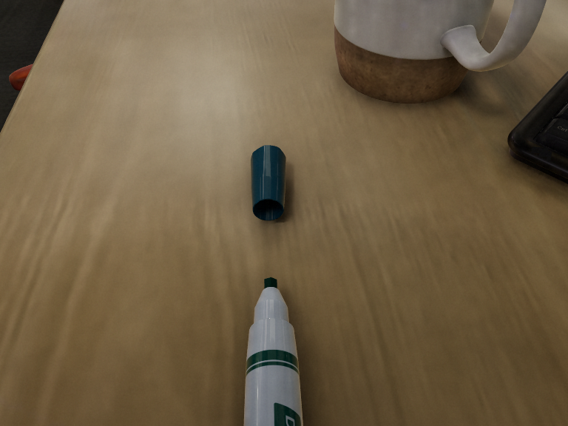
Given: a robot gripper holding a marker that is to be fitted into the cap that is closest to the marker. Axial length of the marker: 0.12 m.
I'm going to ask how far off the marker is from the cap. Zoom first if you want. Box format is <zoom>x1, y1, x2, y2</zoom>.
<zoom>160, 190, 350, 380</zoom>
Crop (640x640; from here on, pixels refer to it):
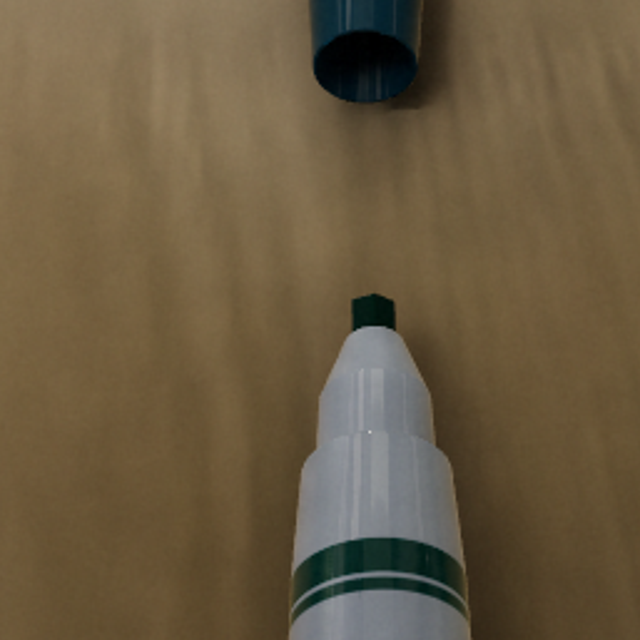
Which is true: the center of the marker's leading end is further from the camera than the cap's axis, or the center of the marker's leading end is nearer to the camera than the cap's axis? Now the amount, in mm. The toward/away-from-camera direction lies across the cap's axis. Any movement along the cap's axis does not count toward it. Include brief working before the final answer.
Leading end at (368, 295), cap at (365, 67)
Gap along the axis ≈ 39.8 mm
Pushed straight in, it lands at (368, 50)
Its miss has a component of 16.8 px nearer to the camera
Scale that way ≈ 5.45 px/mm
Offset = 16.8 / 5.45 = 3.1 mm
=> 3.1 mm nearer
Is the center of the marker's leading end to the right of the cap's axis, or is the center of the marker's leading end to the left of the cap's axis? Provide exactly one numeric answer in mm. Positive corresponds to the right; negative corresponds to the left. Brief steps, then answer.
Leading end at (368, 295), cap at (365, 67)
Gap along the axis ≈ 39.8 mm
Pushed straight in, it lands at (368, 50)
Its miss has a component of 3.0 px to the right
Scale that way ≈ 7.67 px/mm
Offset = 3.0 / 7.67 = 0.4 mm
=> 0.4
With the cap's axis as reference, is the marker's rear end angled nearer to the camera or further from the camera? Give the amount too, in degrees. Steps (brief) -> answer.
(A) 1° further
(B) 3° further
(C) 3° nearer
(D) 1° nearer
If it were straight, the marker would be seen about 53° from end-on
It's seen about 50° from end-on
Its rear end leans 53 - 50 = 3° nearer to the camera, so its leading end points further from the camera
=> C
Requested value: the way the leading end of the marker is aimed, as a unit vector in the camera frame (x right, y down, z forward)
[-0.03, -0.68, 0.73]
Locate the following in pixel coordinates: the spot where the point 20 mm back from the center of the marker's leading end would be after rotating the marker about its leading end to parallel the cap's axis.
(368, 447)
